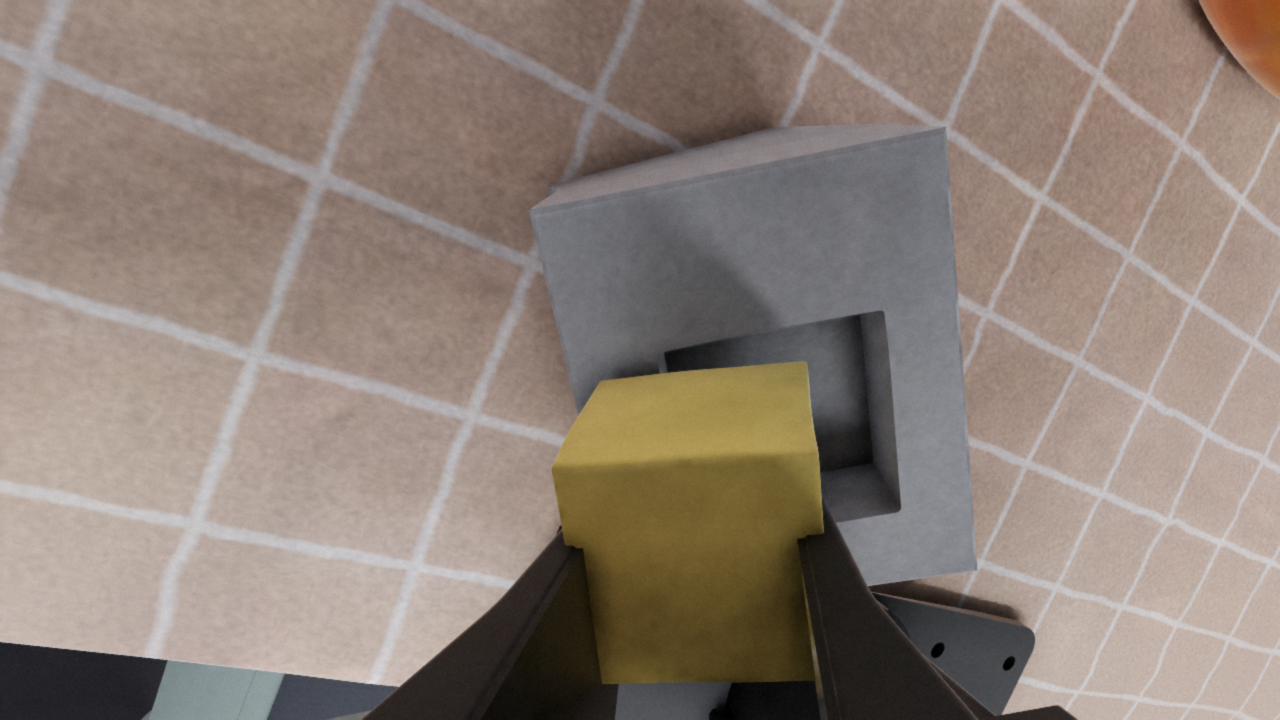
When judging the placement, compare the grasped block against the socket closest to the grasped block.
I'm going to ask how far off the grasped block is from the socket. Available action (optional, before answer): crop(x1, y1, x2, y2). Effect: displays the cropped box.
crop(420, 120, 1020, 720)
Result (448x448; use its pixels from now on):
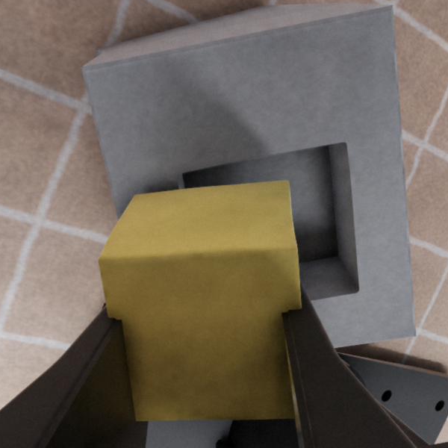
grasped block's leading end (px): [216, 258]
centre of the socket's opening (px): [272, 234]
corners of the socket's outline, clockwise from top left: [175, 171], [346, 141], [362, 294], [205, 318]
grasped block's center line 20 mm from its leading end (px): [212, 301]
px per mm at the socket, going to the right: 4.2
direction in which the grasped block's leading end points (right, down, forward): [0.13, -0.30, 0.95]
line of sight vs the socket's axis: 25 degrees
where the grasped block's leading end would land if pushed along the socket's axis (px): [215, 246]
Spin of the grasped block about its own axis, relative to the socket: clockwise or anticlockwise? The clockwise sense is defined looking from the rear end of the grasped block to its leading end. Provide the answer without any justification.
clockwise
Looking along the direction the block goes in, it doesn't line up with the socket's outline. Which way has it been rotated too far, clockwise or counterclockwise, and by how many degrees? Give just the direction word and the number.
clockwise 4
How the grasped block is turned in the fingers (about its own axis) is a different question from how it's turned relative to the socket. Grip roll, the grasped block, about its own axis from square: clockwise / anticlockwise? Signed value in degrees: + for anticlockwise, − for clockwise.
-1
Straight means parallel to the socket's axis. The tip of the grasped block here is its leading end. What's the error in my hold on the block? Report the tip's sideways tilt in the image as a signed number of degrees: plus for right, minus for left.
5°
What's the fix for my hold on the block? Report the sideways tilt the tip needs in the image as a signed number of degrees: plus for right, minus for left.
-5°
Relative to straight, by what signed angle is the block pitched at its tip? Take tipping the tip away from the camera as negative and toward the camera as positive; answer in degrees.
-2°
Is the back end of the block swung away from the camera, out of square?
No
